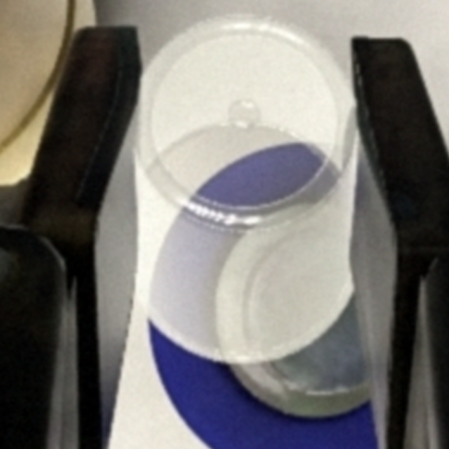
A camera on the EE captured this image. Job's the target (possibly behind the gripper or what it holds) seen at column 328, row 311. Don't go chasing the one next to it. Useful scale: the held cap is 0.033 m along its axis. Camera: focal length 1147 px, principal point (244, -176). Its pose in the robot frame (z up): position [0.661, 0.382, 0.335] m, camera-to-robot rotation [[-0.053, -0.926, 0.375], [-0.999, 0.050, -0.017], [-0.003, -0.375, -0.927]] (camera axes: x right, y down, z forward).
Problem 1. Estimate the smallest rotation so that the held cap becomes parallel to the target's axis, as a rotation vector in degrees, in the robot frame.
[-1, -16, 0]
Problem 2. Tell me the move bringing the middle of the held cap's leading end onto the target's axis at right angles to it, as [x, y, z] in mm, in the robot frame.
[-8.7, -9.4, 0.0]
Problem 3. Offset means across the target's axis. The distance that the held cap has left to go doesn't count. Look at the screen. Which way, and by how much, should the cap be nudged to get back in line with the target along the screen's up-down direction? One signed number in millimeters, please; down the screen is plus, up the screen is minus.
+8.2 mm
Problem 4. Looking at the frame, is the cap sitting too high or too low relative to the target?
Too high
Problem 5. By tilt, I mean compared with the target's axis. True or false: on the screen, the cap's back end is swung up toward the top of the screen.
True
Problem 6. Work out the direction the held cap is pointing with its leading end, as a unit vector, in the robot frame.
[-0.27, 0.02, -0.96]
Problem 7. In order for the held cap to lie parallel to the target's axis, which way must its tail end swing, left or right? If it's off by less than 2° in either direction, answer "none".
none
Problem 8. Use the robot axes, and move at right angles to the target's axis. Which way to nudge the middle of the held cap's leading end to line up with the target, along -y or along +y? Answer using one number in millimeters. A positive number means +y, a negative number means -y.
-9.4
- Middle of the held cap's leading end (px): (242, 234)
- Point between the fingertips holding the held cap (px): (244, 113)
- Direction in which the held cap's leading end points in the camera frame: [-0.01, 0.62, 0.79]
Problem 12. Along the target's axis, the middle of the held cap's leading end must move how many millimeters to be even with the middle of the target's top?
Hard to tell from nearly end-on: roughly 0 to 11 mm. A side view would help.
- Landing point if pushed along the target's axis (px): (243, 236)
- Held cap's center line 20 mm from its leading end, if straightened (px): (241, 225)
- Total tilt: 16°
